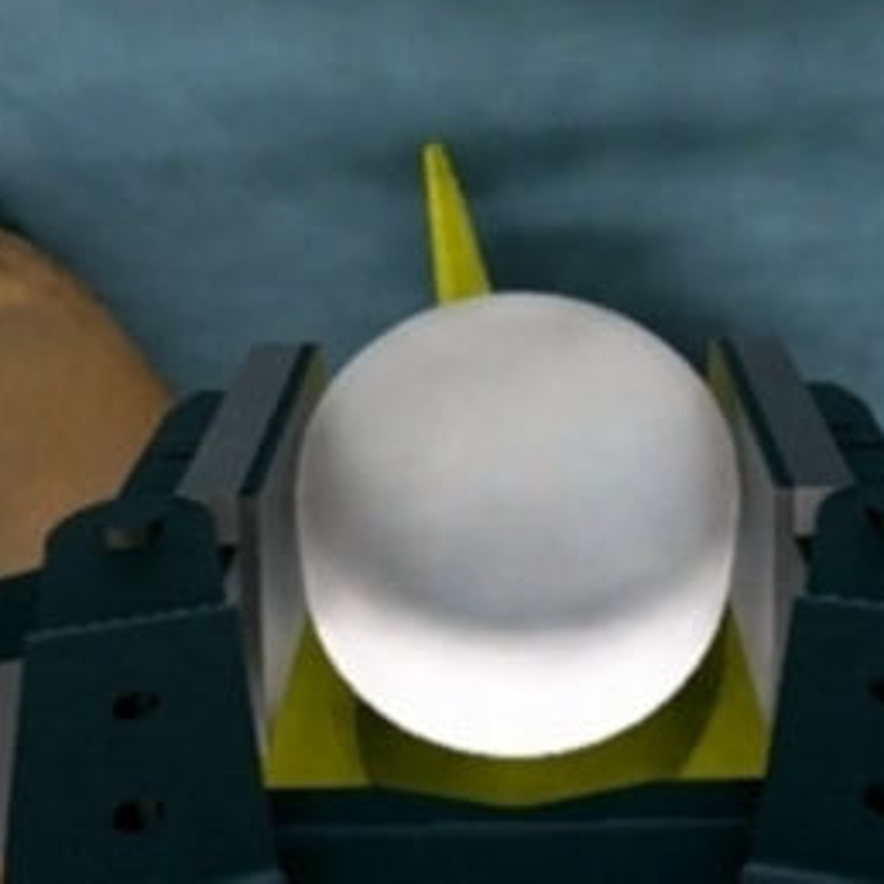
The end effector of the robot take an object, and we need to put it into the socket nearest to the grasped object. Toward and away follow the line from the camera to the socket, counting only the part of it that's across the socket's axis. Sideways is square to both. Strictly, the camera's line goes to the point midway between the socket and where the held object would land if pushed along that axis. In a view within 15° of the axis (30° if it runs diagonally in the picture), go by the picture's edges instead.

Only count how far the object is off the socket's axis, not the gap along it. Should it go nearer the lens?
Yes
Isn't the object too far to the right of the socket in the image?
Yes
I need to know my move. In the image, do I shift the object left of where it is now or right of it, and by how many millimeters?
Left of it, 3.6 mm
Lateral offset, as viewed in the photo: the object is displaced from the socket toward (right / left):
Right
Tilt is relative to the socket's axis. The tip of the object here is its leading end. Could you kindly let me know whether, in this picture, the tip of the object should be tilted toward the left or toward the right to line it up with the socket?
The tip should be tilted toward the right.
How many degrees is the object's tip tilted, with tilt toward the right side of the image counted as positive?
-14°
